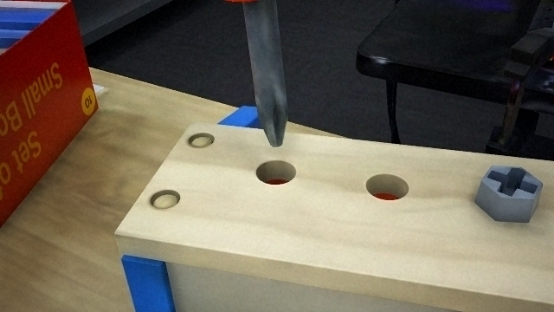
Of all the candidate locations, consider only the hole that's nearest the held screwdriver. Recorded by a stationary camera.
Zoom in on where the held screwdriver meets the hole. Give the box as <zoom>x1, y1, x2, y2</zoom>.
<zoom>200, 60, 360, 220</zoom>
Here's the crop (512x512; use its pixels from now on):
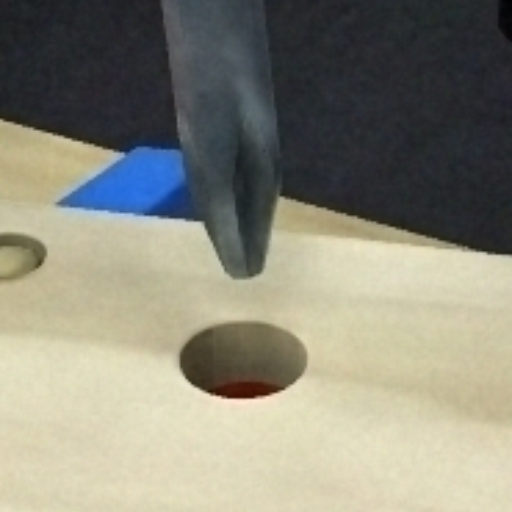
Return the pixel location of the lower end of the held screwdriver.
[245, 273]
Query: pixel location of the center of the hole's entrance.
[243, 357]
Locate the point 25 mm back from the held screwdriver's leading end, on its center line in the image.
[219, 57]
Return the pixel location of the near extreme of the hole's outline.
[245, 397]
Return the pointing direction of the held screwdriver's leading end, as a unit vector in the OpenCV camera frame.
[0.11, 0.88, 0.46]
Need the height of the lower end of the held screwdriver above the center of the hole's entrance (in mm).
14 mm
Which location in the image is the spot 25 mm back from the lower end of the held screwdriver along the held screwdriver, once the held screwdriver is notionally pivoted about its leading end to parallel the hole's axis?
[237, 70]
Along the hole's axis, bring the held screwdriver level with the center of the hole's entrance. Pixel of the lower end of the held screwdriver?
[249, 371]
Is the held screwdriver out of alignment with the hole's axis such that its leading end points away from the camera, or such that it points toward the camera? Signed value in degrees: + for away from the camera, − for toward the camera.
-8.2
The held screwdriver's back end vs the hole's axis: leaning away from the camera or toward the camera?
away
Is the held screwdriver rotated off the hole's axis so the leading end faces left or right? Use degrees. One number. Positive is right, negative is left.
4.2
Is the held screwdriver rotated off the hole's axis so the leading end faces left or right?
right
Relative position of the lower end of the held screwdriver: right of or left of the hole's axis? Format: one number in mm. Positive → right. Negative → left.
1
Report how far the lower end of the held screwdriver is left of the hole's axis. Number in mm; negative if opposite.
-1
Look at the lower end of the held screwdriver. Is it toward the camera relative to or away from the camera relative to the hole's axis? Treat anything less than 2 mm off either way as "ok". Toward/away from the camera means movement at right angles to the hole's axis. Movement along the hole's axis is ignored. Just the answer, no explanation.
toward
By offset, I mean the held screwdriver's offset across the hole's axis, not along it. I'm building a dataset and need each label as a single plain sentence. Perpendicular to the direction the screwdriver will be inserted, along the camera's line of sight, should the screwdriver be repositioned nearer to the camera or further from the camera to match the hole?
It should be repositioned further from the camera.
